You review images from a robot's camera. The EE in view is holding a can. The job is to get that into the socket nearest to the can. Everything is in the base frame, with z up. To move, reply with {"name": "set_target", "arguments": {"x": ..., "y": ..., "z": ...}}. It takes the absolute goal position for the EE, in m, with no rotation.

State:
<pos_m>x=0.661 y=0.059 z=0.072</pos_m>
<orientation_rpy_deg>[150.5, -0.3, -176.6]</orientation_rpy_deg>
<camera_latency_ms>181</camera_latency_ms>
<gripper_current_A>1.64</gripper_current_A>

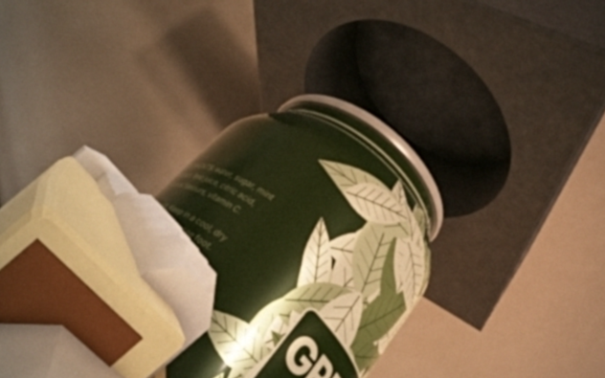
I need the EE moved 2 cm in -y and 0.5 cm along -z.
{"name": "set_target", "arguments": {"x": 0.661, "y": 0.039, "z": 0.067}}
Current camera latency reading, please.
181 ms
